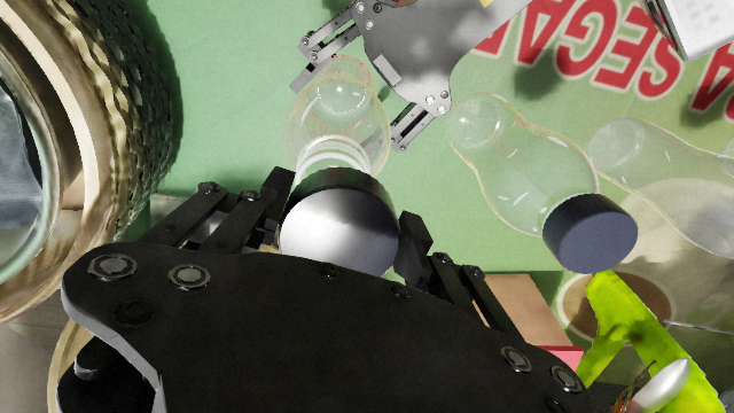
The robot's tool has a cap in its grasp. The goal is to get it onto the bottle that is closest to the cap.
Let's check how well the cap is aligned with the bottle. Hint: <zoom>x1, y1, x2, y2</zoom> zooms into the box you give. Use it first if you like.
<zoom>240, 100, 430, 290</zoom>
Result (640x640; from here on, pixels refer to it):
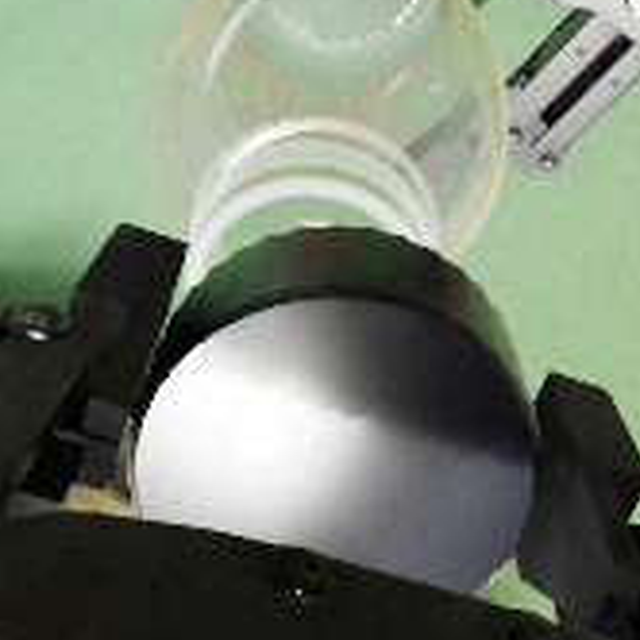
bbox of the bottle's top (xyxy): [183, 181, 434, 404]
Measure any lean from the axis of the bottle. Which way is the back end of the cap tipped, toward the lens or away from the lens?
Toward the lens
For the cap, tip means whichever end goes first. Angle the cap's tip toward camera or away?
toward
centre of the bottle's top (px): [309, 298]
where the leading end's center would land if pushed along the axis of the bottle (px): [344, 273]
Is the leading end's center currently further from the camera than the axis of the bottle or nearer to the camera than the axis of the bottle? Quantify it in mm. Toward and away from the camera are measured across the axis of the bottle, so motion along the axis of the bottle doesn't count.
4.1 mm nearer
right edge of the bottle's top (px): [434, 308]
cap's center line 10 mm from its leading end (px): [337, 444]
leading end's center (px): [338, 400]
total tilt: 6 degrees
